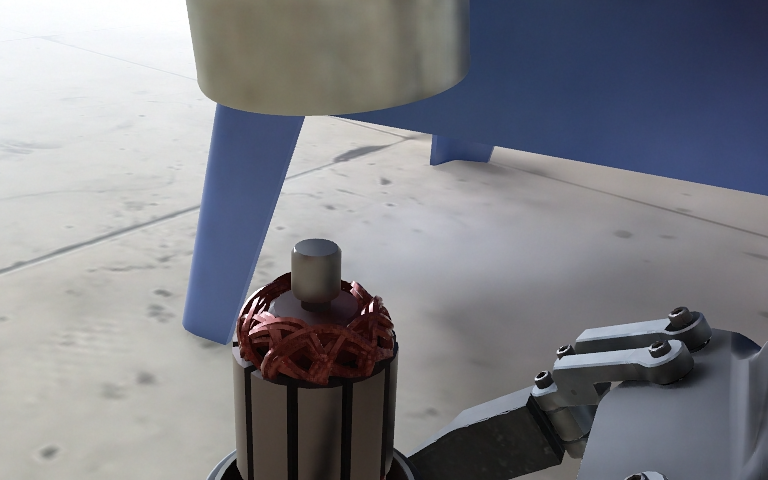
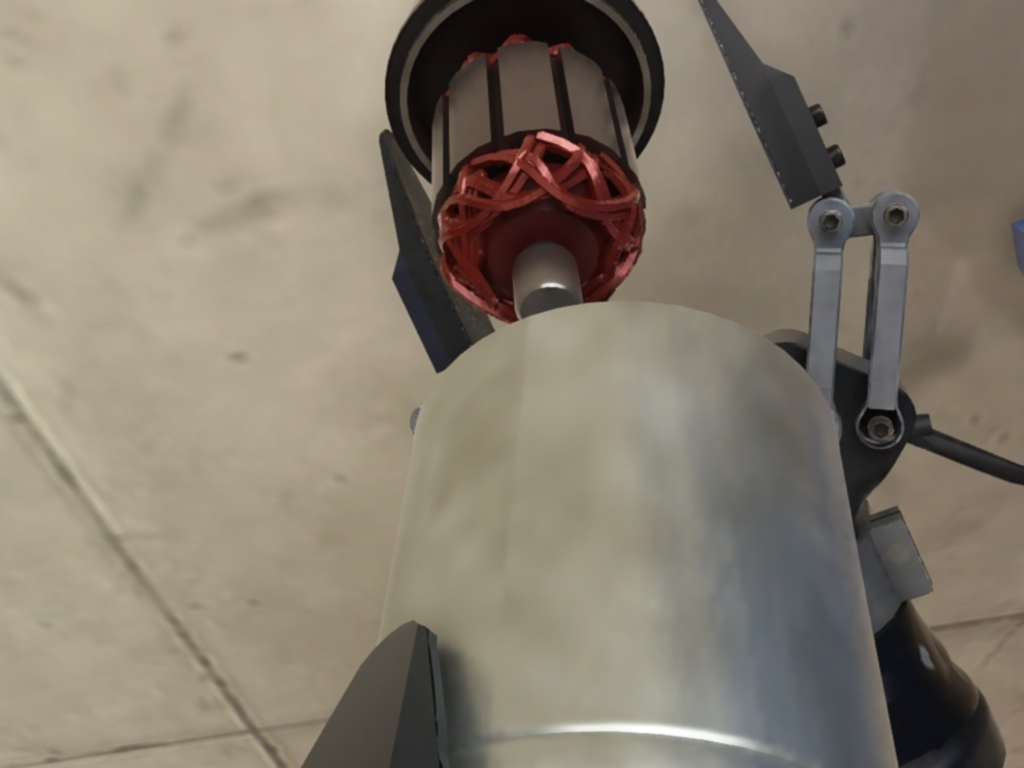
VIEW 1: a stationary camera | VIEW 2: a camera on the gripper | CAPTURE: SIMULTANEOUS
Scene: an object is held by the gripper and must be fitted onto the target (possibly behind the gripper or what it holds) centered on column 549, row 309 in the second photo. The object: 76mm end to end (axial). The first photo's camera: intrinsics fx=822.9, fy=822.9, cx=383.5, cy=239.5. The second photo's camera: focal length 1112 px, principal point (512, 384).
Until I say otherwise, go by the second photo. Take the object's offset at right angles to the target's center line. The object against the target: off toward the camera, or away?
toward the camera
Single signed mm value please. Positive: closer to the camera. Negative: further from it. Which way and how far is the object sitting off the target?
2.9
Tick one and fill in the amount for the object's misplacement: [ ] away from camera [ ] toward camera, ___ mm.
Toward camera, 2.9 mm
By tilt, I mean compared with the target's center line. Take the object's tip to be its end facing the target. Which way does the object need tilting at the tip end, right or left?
Left
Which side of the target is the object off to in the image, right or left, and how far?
Right, 7.8 mm
